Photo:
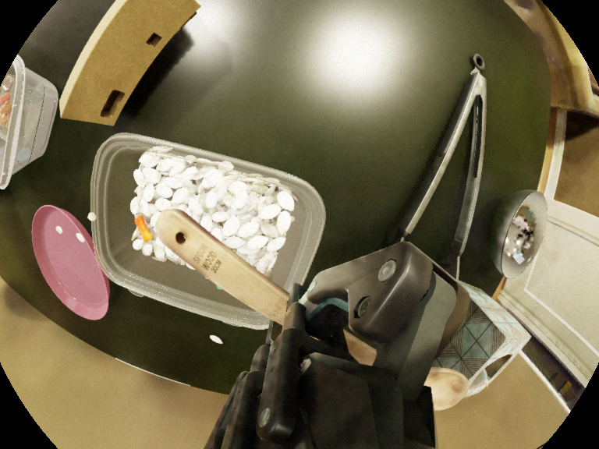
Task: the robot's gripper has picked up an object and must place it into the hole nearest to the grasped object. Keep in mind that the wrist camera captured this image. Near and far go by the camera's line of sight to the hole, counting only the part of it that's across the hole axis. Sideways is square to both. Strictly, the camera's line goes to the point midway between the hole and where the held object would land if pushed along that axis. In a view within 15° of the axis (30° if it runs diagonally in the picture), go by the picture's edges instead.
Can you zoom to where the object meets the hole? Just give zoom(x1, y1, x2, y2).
zoom(10, 10, 330, 330)
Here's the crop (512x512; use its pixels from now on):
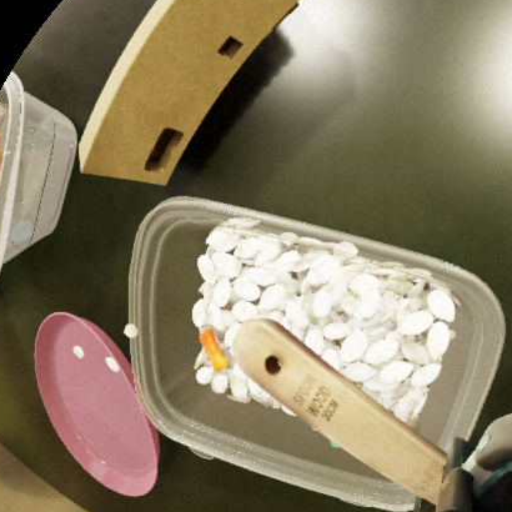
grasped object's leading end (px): (241, 331)
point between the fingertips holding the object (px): (458, 473)
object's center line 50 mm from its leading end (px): (340, 411)
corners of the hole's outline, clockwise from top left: (164, 126), (185, 132), (162, 173), (142, 170)
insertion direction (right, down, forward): [-0.65, -0.75, 0.06]
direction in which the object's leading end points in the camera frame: [-0.81, -0.58, -0.06]
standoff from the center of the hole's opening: 125.3 mm
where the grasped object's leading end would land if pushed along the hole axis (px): (155, 160)
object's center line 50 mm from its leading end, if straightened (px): (315, 437)
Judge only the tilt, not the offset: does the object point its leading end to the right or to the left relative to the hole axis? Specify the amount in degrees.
left, 15°
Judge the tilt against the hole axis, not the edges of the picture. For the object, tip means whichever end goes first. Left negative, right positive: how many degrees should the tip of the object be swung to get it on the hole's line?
15°
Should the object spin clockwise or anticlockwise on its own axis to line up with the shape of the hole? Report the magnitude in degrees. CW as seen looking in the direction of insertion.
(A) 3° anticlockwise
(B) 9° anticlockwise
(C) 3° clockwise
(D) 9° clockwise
B
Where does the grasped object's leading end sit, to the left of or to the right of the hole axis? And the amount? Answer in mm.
left, 5.9 mm
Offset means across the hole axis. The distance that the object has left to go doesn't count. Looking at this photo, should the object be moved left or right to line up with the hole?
It should be moved right.
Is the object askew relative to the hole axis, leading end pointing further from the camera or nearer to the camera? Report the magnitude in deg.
0°
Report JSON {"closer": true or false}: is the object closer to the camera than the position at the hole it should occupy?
{"closer": false}
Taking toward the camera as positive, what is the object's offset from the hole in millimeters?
-3.2 mm
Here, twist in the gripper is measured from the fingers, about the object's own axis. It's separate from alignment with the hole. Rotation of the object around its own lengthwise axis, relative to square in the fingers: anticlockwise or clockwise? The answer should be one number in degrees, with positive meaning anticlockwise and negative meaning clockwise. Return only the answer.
+2
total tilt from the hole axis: 15°
